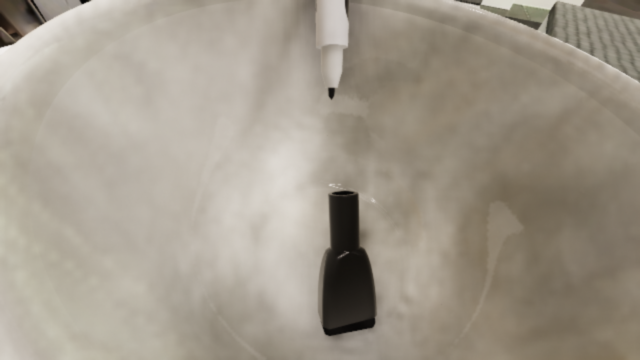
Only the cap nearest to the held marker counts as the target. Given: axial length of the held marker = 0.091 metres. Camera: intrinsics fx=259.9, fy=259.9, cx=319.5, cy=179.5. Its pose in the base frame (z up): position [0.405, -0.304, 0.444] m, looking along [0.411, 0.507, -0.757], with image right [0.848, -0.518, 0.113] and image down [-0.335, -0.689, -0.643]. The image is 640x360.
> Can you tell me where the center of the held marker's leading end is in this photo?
x=331, y=100

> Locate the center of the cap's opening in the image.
x=343, y=193

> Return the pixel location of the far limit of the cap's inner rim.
x=342, y=191

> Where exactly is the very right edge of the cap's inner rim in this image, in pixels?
x=354, y=192

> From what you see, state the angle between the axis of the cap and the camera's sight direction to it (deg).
81 deg

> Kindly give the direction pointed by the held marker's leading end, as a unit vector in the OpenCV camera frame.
[0.00, 0.95, 0.31]

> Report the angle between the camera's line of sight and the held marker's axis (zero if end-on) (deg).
89 deg

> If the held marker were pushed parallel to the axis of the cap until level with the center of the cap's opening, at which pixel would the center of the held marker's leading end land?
x=334, y=191

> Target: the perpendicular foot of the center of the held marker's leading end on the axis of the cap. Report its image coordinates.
x=339, y=97

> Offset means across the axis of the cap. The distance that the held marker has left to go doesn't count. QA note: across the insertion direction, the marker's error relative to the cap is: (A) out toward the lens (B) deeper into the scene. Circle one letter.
B

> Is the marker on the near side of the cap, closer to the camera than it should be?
No

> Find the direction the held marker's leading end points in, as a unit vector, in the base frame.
[-0.19, -0.50, -0.85]

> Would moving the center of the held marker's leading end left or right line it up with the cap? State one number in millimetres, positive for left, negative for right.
-2.8

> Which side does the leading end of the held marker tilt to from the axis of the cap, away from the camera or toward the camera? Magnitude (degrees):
away, 11 deg

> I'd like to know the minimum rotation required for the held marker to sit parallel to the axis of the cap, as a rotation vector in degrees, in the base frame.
[-11, 4, 0]

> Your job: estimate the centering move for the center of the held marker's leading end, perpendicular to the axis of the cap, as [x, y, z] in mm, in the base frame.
[0.0, -3.9, 3.5]

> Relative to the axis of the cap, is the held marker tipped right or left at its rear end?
right

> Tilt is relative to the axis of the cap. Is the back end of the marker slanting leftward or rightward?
It slants rightward.

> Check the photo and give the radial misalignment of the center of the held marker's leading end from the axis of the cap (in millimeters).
5.3 mm
